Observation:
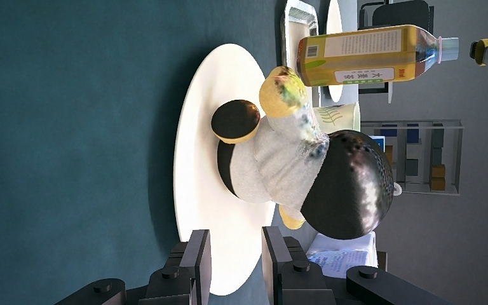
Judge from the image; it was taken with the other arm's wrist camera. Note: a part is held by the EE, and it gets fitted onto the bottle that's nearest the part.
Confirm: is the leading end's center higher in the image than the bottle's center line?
no

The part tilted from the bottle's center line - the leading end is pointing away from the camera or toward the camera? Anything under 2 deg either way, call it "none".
toward

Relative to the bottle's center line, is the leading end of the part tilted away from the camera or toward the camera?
toward

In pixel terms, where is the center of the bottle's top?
(457, 48)

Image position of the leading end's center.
(479, 52)

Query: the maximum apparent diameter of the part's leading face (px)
26 px

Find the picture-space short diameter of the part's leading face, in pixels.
11 px

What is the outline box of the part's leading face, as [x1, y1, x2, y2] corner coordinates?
[474, 39, 485, 65]

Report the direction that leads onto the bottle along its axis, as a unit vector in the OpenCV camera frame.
[-0.92, -0.02, 0.39]

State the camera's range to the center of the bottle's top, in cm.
56.1 cm

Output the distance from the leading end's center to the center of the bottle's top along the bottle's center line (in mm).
25.1 mm

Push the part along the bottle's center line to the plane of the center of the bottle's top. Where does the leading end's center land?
(457, 54)

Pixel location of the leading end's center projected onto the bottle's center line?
(480, 46)
